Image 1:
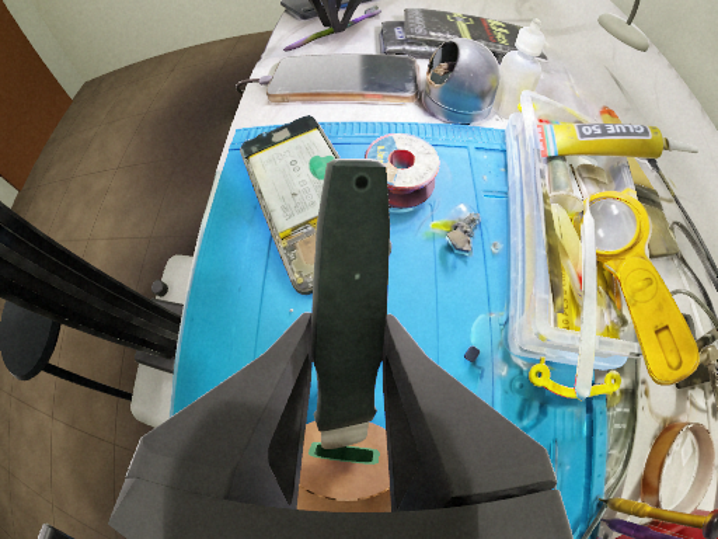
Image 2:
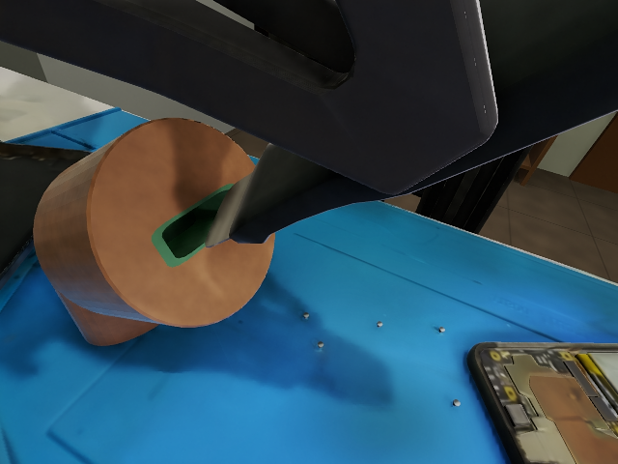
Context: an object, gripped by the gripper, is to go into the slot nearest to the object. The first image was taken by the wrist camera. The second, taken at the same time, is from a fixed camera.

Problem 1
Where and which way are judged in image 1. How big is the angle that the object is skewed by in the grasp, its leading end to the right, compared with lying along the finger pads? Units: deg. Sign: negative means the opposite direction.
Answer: -1
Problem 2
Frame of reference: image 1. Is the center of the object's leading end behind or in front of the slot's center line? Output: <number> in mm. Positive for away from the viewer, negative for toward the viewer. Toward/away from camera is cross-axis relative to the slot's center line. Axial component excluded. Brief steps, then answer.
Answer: Image 1: leading end at (344, 446), slot at (344, 453)
Image 2: leading end at (215, 217), slot at (205, 221)
Let g be the gap along the axis, d the offset away from image 1's camera, and s the offset to the right in image 1
s ≈ 0.0 mm
In image 1 it looks 3.3 mm out along the axis: 0.73 g + 0.68 d = 3.3
In image 2 it looks -0.5 mm across the axis (down is positive): 0.89 d + 0.46 s = -0.5
Solving: g = 5.0 mm, d = -0.6 mm
Answer: -0.6
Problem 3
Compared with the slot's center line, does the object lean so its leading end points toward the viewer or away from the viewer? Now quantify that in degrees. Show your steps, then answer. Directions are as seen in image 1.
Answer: If it were straight, the object would be seen about 48° from end-on
It's seen about 37° from end-on
Its back end leans 48 - 37 = 11° toward the viewer, so its leading end points away from the viewer
Answer: 11° away
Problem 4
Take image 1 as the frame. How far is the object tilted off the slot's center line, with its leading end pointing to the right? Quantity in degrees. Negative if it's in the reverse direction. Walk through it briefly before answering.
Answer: Leading end at (344, 446)
50 mm back along its center line: (347, 362)
If it were straight, that would be at (349, 349)
The difference has a component of 0.9 px to the left
At about 2.67 px/mm, that's 0.9 / 2.67 = 0.3 mm
Its back end leans asin(0.3 / 50) = 0° that way
Answer: 0
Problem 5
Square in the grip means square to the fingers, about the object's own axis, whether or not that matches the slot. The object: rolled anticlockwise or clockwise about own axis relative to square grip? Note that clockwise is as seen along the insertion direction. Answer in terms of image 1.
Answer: anticlockwise
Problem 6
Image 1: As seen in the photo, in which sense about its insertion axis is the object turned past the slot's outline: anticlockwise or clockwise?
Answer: anticlockwise
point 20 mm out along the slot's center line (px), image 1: (345, 420)
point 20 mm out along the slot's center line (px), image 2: (254, 212)
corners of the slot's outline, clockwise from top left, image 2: (158, 231), (228, 186), (242, 213), (178, 262)
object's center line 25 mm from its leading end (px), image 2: (273, 186)
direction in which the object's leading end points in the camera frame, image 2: [-0.70, 0.24, 0.67]
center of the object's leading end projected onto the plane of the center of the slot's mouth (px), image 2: (204, 219)
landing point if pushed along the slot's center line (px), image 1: (343, 454)
